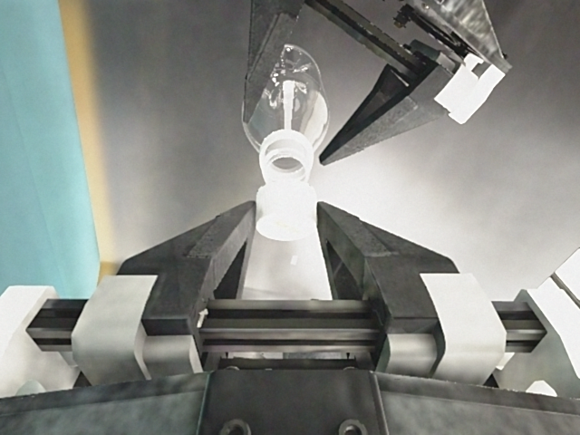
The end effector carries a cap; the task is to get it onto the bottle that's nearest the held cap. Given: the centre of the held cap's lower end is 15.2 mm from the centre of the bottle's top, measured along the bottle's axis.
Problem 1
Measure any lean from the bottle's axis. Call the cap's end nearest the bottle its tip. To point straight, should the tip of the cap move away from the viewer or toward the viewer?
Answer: away
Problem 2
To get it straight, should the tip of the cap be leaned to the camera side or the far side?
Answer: Lean it 23.3° to the far side.
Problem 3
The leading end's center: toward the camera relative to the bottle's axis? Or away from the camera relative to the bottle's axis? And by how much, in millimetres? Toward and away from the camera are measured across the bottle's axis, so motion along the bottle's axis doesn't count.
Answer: away, 3.8 mm
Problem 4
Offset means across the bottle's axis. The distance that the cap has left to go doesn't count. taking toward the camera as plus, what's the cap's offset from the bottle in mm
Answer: -3.8 mm
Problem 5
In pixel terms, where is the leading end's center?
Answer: x=286, y=196
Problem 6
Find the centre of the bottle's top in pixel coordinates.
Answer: x=286, y=174
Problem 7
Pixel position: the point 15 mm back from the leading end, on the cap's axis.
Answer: x=286, y=221
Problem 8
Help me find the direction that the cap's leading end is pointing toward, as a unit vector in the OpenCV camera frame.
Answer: [0.00, -0.87, 0.49]
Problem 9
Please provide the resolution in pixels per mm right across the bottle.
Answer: 1.8
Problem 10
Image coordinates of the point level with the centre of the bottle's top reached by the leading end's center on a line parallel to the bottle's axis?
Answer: x=286, y=180
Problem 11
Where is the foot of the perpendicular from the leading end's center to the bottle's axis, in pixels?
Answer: x=286, y=189
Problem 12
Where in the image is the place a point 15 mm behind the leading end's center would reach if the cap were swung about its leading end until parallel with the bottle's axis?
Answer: x=286, y=213
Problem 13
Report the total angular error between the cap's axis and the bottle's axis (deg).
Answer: 23.3°
